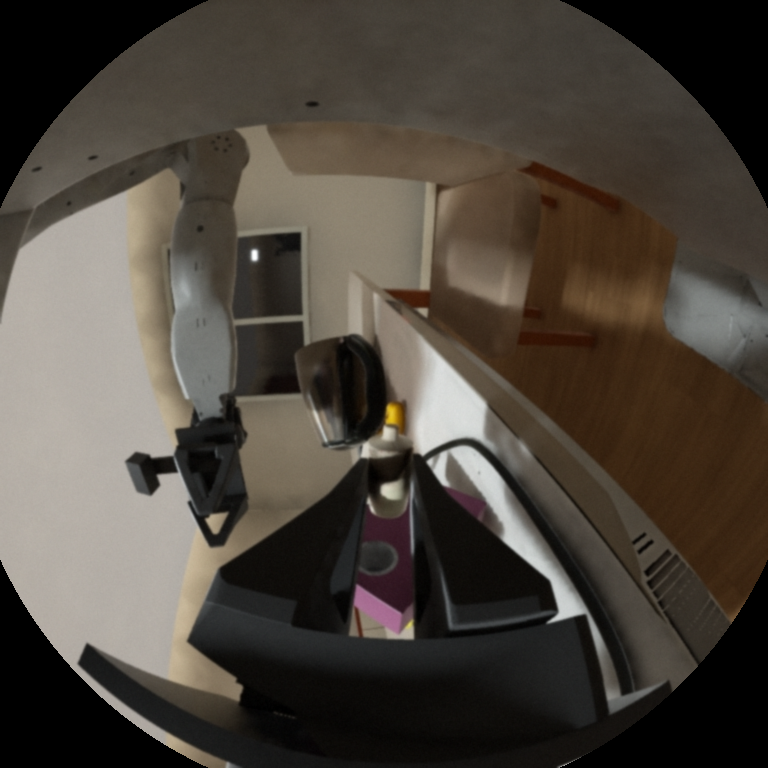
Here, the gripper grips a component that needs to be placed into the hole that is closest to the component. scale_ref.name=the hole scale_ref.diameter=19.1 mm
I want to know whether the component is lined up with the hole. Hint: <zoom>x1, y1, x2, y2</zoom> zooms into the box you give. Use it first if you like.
<zoom>240, 390, 480, 630</zoom>
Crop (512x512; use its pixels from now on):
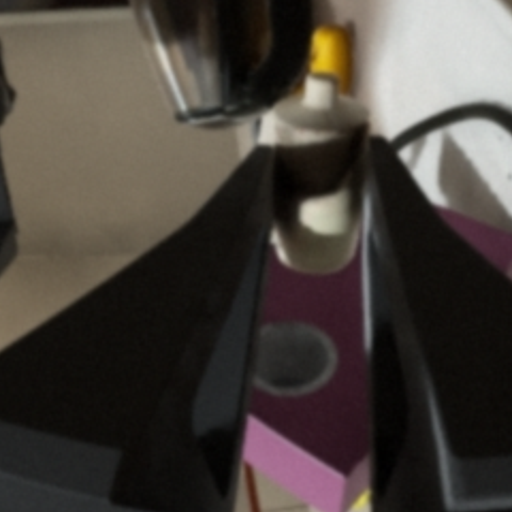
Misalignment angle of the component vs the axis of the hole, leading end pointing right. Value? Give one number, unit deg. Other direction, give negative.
-1.0
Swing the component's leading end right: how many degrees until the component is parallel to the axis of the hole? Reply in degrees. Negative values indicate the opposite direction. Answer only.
1.0
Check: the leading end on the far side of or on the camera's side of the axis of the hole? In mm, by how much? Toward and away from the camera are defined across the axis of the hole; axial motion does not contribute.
0.4 mm to the camera's side
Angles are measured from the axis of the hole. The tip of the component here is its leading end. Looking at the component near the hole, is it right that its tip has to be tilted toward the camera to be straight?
No
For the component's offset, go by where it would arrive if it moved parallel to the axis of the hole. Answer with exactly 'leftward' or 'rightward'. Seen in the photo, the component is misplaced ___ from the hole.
rightward
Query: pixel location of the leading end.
[315, 252]
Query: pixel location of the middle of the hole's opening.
[288, 356]
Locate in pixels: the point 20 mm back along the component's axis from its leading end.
[319, 168]
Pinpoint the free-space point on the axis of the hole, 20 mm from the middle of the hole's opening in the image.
[287, 304]
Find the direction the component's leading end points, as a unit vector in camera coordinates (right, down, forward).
[-0.03, 0.98, 0.22]
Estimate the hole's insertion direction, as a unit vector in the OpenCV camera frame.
[-0.01, 0.94, 0.33]
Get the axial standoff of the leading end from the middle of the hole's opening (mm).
37.0
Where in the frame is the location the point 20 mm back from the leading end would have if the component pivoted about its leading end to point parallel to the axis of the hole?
[317, 174]
